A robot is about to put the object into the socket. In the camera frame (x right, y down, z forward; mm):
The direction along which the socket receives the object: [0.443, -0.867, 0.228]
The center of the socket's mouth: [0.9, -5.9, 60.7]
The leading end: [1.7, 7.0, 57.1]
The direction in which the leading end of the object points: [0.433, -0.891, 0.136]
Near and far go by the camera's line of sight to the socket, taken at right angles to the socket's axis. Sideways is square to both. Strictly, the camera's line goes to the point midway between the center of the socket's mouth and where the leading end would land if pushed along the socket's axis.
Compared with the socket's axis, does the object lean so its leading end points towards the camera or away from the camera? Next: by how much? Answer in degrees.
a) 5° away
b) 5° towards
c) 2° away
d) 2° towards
b

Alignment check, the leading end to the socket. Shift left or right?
Left

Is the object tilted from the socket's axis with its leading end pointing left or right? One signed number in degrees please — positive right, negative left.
-1

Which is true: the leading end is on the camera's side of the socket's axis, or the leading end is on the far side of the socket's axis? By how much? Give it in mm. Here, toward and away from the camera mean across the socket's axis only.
Camera's side, 1 mm
